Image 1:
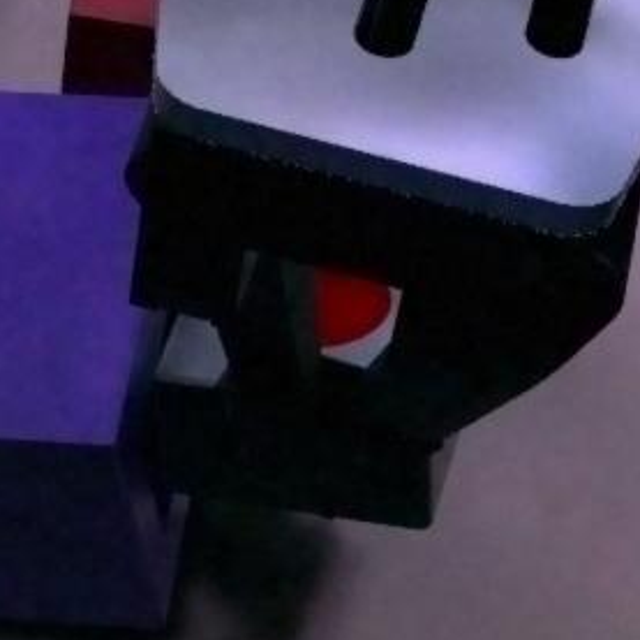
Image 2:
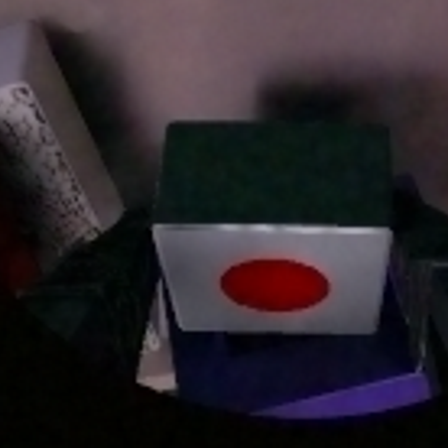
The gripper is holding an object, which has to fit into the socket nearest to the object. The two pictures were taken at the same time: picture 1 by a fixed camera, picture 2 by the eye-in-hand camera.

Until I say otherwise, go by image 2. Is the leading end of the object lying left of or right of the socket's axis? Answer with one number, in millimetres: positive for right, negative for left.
-5
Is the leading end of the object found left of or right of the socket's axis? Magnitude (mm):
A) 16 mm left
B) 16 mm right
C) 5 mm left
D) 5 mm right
C
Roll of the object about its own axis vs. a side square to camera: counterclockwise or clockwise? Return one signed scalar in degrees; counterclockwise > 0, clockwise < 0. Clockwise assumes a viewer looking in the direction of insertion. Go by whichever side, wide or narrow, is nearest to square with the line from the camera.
-7
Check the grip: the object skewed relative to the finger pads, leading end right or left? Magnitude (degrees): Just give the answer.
0°
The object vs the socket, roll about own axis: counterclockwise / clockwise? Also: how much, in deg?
14° clockwise
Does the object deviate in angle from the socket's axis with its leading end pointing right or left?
Left
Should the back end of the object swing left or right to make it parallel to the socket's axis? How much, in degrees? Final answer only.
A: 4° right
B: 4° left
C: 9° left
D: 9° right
B
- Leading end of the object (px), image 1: [192, 345]
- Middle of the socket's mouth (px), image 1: [176, 373]
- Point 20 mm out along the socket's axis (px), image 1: [324, 382]
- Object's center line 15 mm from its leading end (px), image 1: [301, 358]
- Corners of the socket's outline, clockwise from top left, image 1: [189, 209], [209, 307], [164, 538], [139, 446]
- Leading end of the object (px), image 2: [280, 287]
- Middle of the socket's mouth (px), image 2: [307, 286]
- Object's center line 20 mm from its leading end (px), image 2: [275, 229]
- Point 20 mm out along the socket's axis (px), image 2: [296, 230]
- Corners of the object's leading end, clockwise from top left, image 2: [190, 241], [376, 243], [377, 335], [179, 332]
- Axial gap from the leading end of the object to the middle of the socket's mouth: 1 mm
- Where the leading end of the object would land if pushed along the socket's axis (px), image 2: [281, 290]
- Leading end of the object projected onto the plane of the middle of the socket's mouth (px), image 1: [183, 345]
